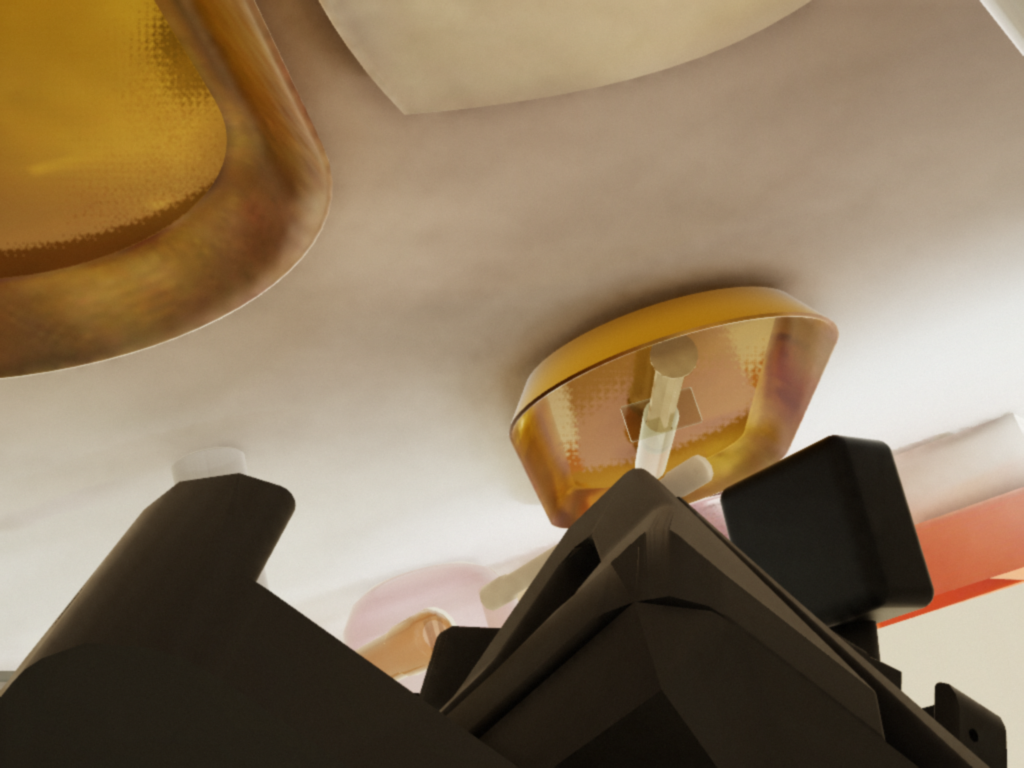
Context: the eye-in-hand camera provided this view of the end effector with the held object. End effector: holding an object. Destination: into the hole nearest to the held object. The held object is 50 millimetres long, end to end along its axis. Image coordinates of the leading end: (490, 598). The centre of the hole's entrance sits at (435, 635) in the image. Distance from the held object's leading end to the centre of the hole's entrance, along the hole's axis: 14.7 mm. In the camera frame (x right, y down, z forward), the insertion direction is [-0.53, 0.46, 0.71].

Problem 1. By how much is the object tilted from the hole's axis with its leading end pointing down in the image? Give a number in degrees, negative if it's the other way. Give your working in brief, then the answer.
Leading end at (490, 598)
50 mm back along its center line: (701, 468)
If it were straight, that would be at (699, 464)
The difference has a component of 4.0 px down in the image
At about 8.13 px/mm, that's 4.0 / 8.13 = 0.5 mm
Its rear end leans asin(0.5 / 50) = 1° that way, so its leading end points up in the image
Answer: -1
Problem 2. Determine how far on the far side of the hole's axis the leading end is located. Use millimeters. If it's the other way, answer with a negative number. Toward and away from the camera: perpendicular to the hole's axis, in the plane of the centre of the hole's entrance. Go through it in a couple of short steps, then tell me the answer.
Leading end at (490, 598), hole at (435, 635)
Gap along the axis ≈ 14.7 mm
Pushed straight in, it lands at (443, 627)
Its miss has a component of 10.7 px away from the camera
Scale that way ≈ 5.11 px/mm
Offset = 10.7 / 5.11 = 2.1 mm
Answer: 2.1
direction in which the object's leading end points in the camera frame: [-0.54, 0.45, 0.71]
